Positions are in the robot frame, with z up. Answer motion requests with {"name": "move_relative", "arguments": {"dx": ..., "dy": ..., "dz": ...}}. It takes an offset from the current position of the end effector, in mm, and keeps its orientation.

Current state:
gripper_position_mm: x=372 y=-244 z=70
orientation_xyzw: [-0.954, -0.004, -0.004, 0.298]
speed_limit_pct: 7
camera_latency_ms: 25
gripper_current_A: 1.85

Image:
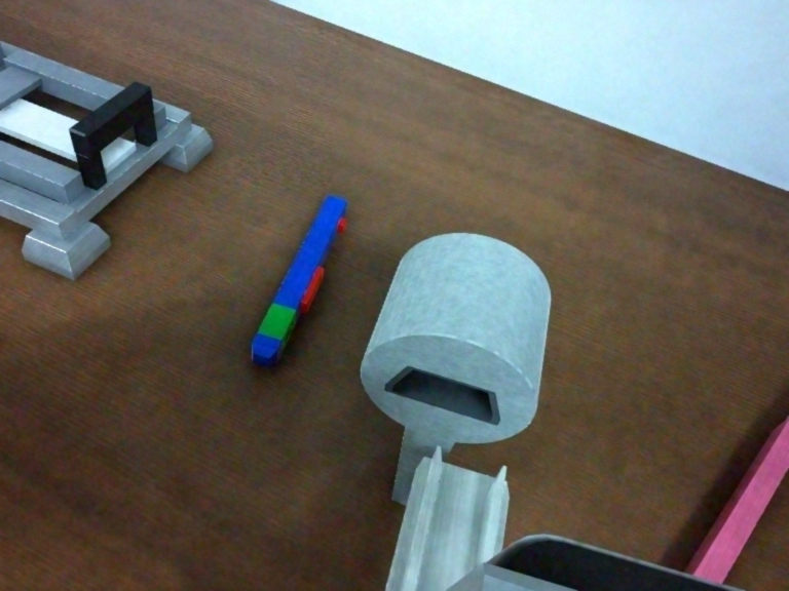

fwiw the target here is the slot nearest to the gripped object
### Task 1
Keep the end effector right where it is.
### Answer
{"name": "move_relative", "arguments": {"dx": 0, "dy": 0, "dz": 0}}

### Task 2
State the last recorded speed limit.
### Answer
7%
